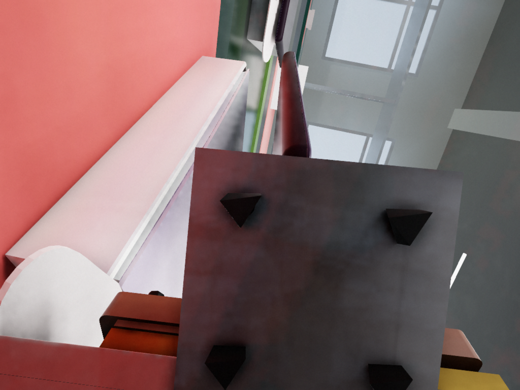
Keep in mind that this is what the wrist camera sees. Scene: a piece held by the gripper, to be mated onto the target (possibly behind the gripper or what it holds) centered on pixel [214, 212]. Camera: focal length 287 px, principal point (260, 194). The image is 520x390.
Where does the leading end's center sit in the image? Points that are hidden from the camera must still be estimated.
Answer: (272, 174)
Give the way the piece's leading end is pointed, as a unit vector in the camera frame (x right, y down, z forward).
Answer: [-1.00, -0.09, 0.01]
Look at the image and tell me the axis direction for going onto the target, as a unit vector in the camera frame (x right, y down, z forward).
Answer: [-0.98, -0.21, 0.06]
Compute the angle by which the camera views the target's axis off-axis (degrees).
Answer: 79
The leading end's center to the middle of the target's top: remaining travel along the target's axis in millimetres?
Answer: 31.3 mm
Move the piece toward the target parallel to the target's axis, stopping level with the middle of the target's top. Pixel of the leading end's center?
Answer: (223, 163)
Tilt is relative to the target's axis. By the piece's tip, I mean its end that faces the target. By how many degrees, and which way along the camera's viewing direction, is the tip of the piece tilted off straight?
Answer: 2° toward the camera
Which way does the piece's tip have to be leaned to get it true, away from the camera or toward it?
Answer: Away
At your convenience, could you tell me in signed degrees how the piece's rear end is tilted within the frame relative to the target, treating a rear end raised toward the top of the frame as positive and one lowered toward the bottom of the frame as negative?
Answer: +7°
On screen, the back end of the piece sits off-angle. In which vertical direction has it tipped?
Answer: Up
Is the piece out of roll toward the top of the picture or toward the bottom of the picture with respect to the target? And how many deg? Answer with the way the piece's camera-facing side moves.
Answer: 8° up
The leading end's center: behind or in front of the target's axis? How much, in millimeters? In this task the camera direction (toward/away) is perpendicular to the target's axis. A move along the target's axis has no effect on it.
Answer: Can't tell exactly from this view: probably between 7.0 mm in front and 6.0 mm behind. A closer look or another angle would help.
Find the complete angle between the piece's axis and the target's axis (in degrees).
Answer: 7
